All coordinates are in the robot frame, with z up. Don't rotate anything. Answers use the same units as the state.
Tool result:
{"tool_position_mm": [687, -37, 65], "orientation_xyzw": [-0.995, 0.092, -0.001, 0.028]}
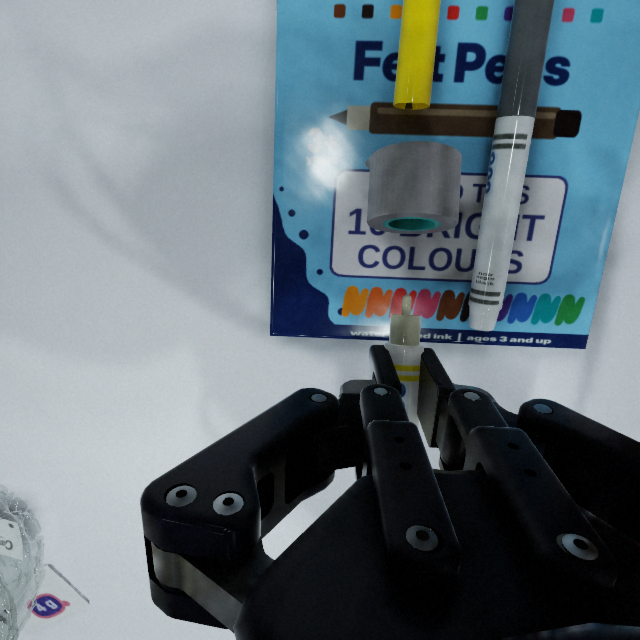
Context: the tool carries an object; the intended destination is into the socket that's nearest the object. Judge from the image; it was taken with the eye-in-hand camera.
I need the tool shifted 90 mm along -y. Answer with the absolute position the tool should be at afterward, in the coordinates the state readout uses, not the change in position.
[687, -127, 65]
